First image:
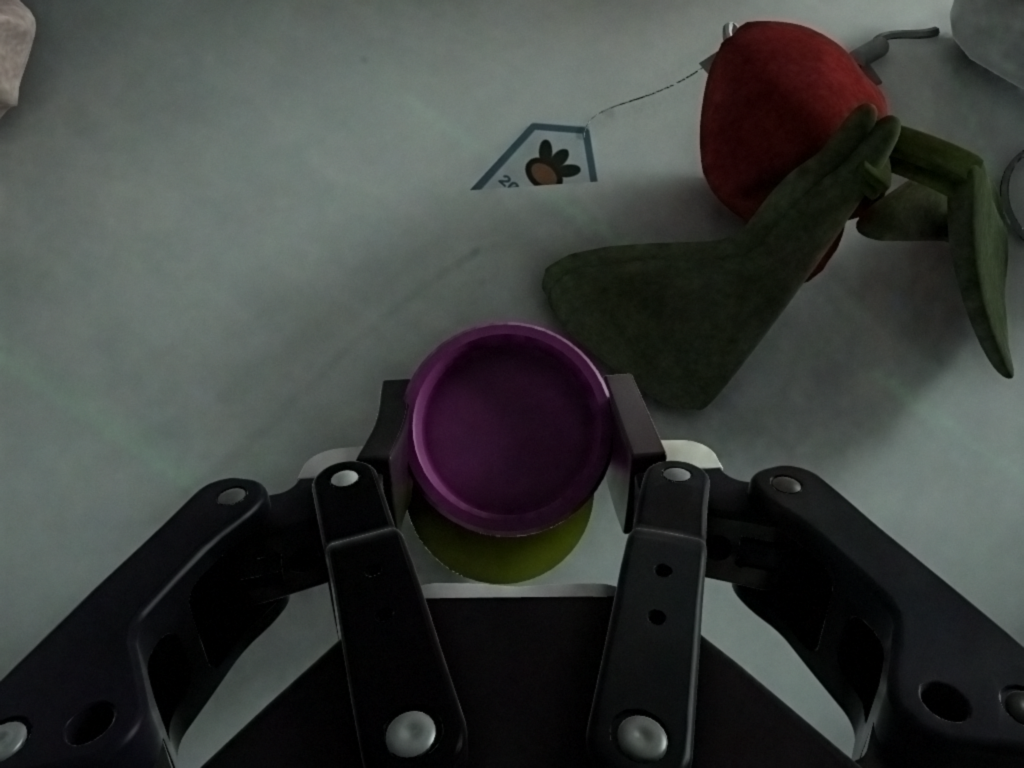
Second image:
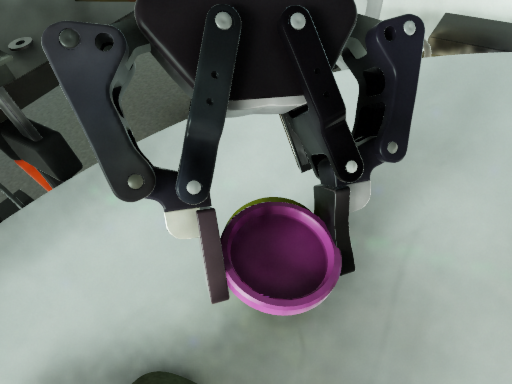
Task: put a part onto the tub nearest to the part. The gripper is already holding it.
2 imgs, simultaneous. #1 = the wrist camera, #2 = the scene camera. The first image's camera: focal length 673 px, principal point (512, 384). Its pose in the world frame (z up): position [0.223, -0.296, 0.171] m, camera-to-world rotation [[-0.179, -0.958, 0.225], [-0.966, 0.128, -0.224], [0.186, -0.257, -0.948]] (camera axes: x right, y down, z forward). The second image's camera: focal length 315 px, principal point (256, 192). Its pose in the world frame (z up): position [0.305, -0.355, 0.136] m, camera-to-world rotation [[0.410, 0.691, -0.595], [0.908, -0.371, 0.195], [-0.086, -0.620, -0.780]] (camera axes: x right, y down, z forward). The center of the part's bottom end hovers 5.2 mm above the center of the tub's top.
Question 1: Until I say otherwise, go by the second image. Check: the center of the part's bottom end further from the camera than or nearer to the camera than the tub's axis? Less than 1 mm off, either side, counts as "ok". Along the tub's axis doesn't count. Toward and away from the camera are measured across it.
Nearer
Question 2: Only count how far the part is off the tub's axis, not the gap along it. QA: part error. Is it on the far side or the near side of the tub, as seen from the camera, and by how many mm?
Near side, 12.1 mm
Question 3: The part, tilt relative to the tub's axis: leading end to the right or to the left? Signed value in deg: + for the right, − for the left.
-9
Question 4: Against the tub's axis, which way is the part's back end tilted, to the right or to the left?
Right
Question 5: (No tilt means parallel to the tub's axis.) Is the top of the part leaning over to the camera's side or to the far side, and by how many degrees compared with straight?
To the far side, 2 degrees.
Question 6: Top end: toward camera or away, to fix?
toward
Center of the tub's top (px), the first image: (501, 483)
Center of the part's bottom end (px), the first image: (507, 429)
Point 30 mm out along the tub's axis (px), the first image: (527, 465)
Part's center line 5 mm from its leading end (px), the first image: (508, 424)
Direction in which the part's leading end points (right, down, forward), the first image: [-0.02, 0.25, 0.97]
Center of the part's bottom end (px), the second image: (278, 255)
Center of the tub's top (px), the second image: (272, 237)
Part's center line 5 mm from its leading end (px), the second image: (280, 249)
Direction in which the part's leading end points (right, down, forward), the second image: [-0.08, 0.66, 0.75]
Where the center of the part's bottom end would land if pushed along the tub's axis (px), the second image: (278, 261)
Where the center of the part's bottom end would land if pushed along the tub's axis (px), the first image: (504, 433)
